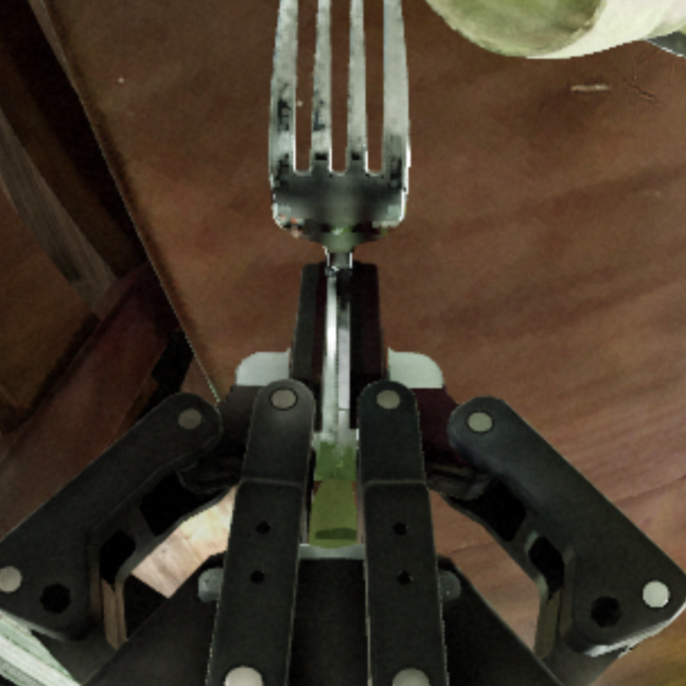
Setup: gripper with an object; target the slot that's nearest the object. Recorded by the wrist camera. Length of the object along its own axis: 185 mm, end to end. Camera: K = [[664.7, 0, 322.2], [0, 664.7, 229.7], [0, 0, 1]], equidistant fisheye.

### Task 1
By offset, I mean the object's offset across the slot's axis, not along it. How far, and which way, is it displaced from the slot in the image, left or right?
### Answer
3.9 mm left

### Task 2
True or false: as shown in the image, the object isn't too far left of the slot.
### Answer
False

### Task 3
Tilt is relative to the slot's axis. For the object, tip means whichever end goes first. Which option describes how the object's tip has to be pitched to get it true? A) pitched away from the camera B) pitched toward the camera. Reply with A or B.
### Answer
B

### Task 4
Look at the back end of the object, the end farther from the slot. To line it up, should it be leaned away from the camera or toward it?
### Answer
Away

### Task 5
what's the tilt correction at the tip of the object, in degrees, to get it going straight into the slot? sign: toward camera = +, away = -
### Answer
+22°
